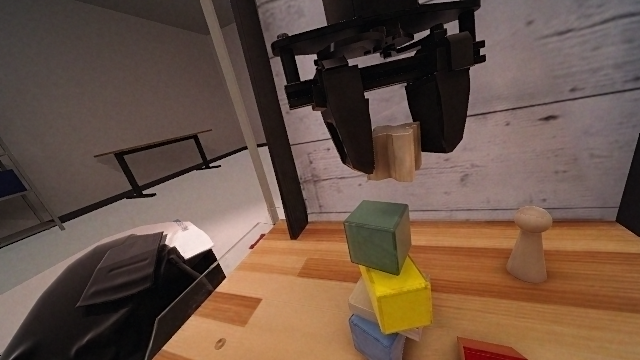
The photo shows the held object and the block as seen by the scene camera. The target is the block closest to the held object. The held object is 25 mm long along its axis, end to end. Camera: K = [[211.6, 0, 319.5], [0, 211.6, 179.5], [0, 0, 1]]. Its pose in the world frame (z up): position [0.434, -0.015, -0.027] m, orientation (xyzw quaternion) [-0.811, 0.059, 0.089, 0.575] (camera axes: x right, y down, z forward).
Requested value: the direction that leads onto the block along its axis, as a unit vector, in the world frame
[0.00, 0.00, -1.00]

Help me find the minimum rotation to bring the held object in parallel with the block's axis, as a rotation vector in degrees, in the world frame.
[-2, 0, 0]

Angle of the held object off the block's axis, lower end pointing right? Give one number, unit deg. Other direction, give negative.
-0.3

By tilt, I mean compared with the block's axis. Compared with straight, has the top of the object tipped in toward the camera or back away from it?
It has tipped 2.4 degrees in toward the camera.

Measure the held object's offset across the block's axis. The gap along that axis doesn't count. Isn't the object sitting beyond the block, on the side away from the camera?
Yes

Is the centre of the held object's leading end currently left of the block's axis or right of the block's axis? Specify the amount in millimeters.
13.1 mm right

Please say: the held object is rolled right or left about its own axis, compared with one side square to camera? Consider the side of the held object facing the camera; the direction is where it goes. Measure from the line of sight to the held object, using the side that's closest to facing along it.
Left

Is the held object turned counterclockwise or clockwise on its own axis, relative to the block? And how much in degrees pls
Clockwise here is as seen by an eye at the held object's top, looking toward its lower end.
0.4° counterclockwise

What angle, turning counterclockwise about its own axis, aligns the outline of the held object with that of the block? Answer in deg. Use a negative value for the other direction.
-0.4
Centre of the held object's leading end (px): (394, 172)
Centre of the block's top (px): (375, 212)
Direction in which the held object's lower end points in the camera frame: [0.22, 0.91, 0.36]
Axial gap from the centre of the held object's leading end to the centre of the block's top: 19.3 mm
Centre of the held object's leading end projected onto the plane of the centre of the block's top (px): (397, 202)
